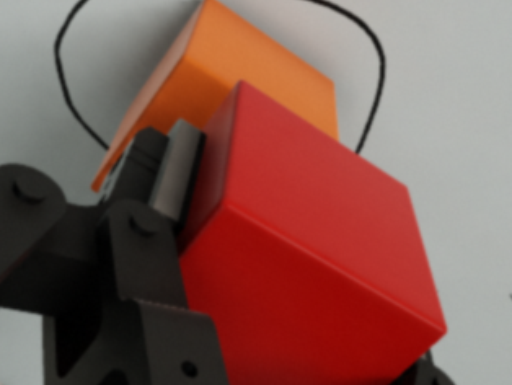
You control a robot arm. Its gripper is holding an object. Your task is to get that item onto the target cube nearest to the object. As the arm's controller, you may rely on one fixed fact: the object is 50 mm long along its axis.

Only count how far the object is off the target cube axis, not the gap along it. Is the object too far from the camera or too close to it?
Too close to the camera, by 4 mm.
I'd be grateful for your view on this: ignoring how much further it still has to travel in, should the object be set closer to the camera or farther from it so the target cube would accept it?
farther
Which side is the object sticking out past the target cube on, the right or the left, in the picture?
right
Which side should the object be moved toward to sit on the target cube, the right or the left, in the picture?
left
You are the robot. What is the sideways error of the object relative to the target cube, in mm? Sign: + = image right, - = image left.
+15 mm
